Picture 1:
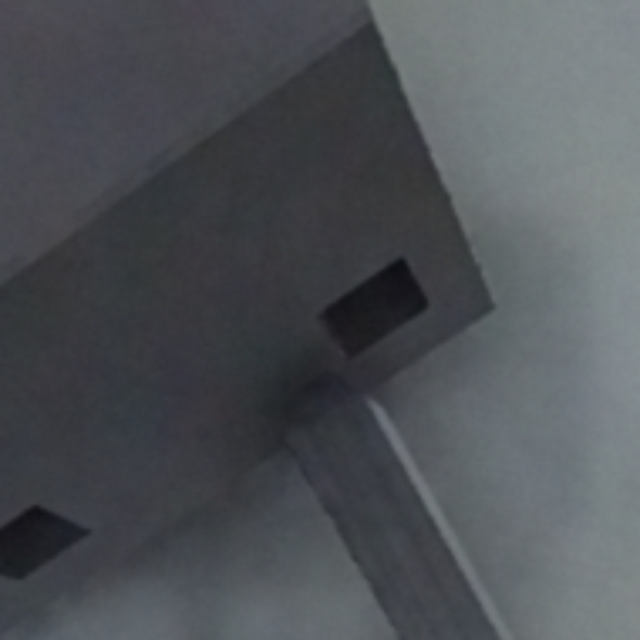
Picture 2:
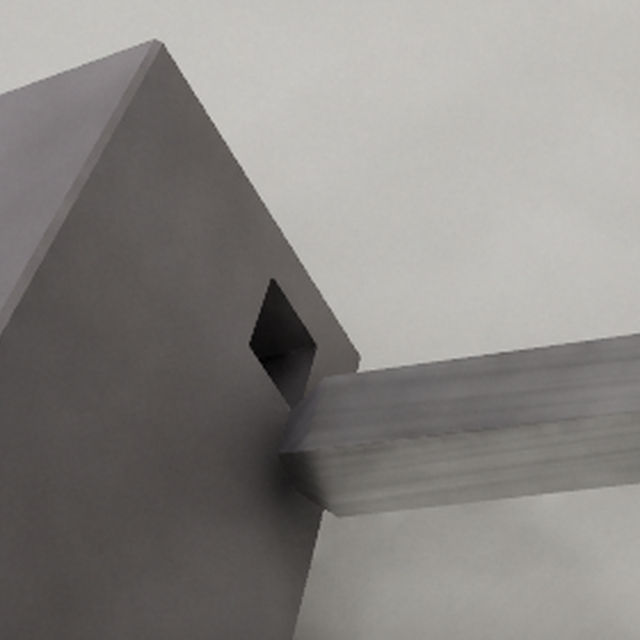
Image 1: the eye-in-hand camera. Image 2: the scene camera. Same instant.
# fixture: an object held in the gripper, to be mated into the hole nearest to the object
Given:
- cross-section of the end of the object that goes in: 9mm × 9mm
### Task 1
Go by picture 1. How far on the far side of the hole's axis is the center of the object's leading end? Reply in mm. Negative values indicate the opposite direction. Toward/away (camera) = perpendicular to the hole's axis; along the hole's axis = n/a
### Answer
5

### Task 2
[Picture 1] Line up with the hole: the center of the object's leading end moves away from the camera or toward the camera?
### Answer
Toward

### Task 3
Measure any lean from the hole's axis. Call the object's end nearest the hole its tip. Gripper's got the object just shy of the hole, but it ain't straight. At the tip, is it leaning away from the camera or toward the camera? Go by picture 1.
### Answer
Toward

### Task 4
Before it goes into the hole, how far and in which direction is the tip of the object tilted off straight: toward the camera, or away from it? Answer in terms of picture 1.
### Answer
8° toward the camera

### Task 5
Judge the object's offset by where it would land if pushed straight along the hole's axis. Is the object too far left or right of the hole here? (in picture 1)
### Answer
left

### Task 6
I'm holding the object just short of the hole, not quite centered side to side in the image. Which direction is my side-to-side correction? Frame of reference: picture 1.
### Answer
Rightward.

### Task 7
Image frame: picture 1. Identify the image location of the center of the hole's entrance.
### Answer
(374, 310)

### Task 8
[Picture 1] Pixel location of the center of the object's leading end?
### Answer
(315, 388)

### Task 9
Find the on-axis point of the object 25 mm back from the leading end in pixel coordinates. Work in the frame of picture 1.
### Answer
(443, 614)

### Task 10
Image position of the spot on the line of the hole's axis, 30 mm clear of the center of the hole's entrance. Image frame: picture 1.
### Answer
(531, 588)

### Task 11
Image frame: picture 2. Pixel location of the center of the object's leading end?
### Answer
(291, 451)

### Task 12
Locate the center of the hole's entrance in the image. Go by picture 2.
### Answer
(284, 345)

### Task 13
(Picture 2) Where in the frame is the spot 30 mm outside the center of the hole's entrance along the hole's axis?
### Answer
(574, 263)

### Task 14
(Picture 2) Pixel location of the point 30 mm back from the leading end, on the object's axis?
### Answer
(610, 411)

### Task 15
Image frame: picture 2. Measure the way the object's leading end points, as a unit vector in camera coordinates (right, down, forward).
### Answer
[-0.95, 0.19, 0.23]

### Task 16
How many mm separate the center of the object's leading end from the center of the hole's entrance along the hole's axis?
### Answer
0 mm

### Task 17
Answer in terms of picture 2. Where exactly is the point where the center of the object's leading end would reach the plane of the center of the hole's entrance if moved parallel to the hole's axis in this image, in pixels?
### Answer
(286, 452)

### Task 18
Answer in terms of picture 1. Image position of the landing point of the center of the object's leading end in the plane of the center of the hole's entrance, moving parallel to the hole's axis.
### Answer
(312, 384)

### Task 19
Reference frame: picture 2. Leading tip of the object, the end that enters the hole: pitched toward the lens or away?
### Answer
Toward the lens

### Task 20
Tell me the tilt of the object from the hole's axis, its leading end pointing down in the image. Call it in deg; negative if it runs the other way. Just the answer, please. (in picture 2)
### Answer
-7

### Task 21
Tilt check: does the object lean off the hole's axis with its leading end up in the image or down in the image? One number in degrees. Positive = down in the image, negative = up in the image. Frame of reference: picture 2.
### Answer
-7
